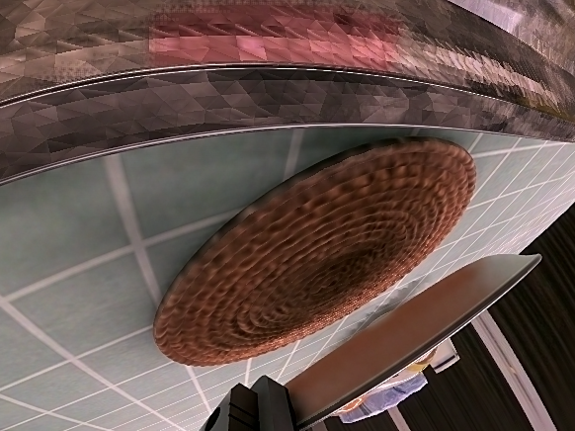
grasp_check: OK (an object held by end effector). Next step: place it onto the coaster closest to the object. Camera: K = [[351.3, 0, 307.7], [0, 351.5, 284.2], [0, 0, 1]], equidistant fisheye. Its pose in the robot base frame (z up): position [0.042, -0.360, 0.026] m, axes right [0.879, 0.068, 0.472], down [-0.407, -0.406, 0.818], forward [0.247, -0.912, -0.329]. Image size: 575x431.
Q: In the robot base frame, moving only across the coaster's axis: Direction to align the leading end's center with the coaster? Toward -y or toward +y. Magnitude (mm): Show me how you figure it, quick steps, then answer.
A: Move to the right ≈ 1.4 mm, along [0.95, 0.33, 0.00]
Move further from the camera ≈ 14.1 mm, along [0.33, -0.95, 0.00]
y: 1.4 × 0.33 + 14.1 × -0.95 = -12.9 mm
Answer: -y, 12.9 mm

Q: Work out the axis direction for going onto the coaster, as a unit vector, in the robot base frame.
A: [0.00, 0.00, -1.00]

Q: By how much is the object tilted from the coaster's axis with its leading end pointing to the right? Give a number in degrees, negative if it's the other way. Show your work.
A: Leading end at (368, 344)
10 mm back along its center line: (382, 365)
If it were straight, that would be at (381, 366)
The difference has a component of 1.3 px to the right
At about 2.66 px/mm, that's 1.3 / 2.66 = 0.5 mm
Its back end leans asin(0.5 / 10) = 3° that way, so its leading end points to the left
Answer: -3

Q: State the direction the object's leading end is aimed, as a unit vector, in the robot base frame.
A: [-0.06, 0.01, -1.00]

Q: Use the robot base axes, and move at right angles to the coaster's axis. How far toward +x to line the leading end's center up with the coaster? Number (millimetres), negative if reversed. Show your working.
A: Move to the right ≈ 1.4 mm, along [0.95, 0.33, 0.00]
Move further from the camera ≈ 14.1 mm, along [0.33, -0.95, 0.00]
x: 1.4 × 0.95 + 14.1 × 0.33 = 6.0 mm
Answer: +6.0

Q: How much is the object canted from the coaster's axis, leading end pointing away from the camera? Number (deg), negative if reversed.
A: -2

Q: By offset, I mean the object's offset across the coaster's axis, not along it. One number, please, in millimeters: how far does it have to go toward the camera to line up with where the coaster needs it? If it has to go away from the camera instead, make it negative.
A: -14.1 mm

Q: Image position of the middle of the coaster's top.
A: (334, 282)

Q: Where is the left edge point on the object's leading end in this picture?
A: (252, 416)

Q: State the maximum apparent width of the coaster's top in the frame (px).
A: 366 px

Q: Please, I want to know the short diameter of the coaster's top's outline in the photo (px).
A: 134 px

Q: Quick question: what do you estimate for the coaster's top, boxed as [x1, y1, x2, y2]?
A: [157, 144, 477, 367]

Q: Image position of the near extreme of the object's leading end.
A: (357, 328)

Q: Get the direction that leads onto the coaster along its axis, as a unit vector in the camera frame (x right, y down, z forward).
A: [-0.47, -0.82, 0.33]

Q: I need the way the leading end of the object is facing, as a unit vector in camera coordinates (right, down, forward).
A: [-0.52, -0.80, 0.31]

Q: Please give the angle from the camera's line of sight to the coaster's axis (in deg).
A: 73°

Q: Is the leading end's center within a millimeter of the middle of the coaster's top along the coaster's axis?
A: no

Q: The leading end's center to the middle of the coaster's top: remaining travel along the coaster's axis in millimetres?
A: 32.4 mm

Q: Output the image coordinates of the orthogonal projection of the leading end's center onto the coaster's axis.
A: (372, 345)

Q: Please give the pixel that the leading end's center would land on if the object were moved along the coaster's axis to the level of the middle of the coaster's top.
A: (326, 274)

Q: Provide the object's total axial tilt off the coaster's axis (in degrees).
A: 3°
